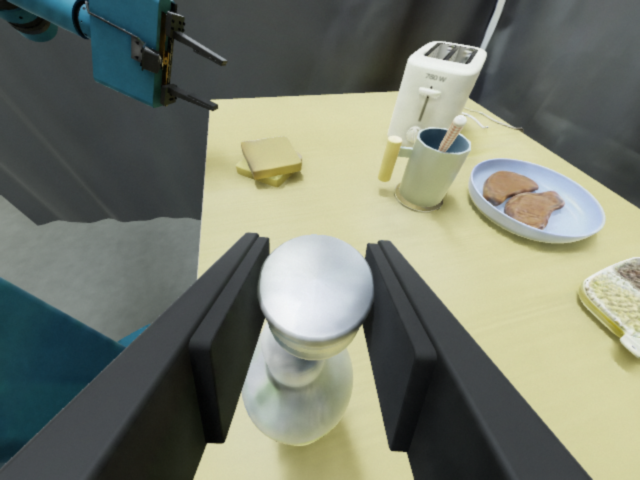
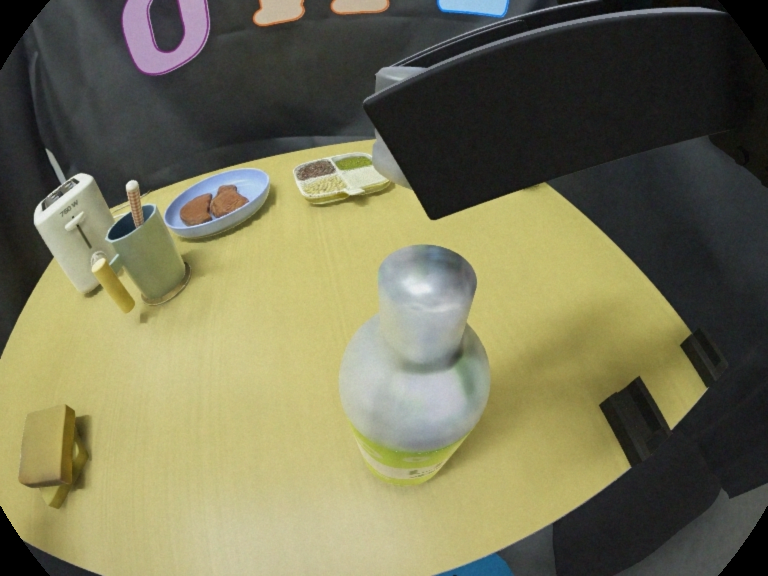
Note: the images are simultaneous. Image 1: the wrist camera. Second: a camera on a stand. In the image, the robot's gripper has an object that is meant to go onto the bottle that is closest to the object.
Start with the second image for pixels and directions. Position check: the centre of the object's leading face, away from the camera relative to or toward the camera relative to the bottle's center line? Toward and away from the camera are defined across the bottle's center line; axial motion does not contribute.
Away
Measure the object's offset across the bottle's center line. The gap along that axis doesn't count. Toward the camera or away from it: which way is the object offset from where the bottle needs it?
Away
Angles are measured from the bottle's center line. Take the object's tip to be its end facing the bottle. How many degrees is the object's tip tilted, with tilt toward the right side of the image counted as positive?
-5°
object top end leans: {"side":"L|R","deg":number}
{"side":"R","deg":5}
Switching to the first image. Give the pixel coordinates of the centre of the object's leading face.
[314, 310]
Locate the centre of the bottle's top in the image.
[295, 338]
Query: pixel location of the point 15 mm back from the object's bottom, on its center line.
[315, 291]
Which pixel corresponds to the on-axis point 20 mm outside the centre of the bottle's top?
[293, 318]
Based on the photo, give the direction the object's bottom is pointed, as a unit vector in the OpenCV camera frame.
[-0.04, 0.58, 0.82]
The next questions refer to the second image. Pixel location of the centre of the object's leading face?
[434, 169]
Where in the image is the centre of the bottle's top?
[427, 275]
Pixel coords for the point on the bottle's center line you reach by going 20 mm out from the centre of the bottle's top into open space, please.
[434, 211]
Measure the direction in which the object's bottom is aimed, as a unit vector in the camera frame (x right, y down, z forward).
[-0.06, 0.69, 0.72]
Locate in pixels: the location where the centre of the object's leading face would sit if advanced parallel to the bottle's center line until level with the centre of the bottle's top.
[426, 258]
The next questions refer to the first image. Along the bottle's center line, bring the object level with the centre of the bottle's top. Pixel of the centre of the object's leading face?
[312, 339]
